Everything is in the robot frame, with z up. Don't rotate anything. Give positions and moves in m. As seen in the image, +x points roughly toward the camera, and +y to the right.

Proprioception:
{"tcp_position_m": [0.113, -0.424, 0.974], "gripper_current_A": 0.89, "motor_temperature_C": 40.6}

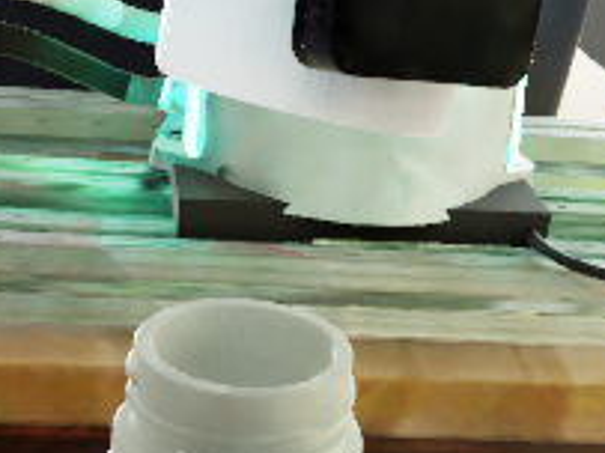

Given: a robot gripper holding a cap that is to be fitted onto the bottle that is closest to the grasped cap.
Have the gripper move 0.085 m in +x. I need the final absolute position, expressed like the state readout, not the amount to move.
[0.198, -0.424, 0.974]
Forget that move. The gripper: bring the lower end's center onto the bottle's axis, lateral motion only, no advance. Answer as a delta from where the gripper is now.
[-0.001, -0.004, 0.000]
